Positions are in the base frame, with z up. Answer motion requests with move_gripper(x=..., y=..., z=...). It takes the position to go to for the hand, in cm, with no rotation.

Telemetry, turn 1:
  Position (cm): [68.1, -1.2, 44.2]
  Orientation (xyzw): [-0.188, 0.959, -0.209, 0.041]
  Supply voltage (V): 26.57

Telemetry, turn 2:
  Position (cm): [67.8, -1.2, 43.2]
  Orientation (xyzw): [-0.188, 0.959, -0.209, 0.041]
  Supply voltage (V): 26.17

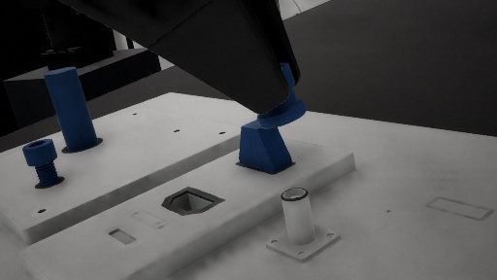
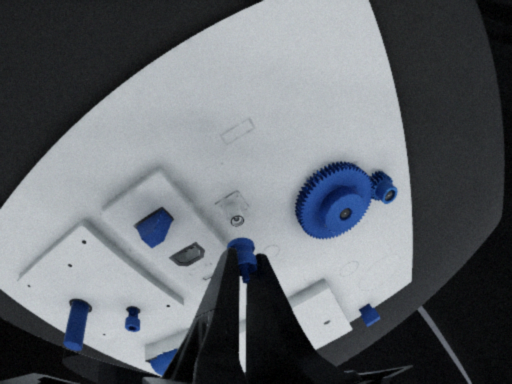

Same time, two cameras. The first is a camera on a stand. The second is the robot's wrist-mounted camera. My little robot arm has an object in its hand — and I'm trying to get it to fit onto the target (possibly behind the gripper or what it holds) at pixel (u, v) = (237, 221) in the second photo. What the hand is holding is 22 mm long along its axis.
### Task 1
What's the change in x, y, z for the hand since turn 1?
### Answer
[-0.3, 0.0, -1.0]

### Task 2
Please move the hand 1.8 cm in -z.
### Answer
move_gripper(x=67.8, y=-1.2, z=41.4)
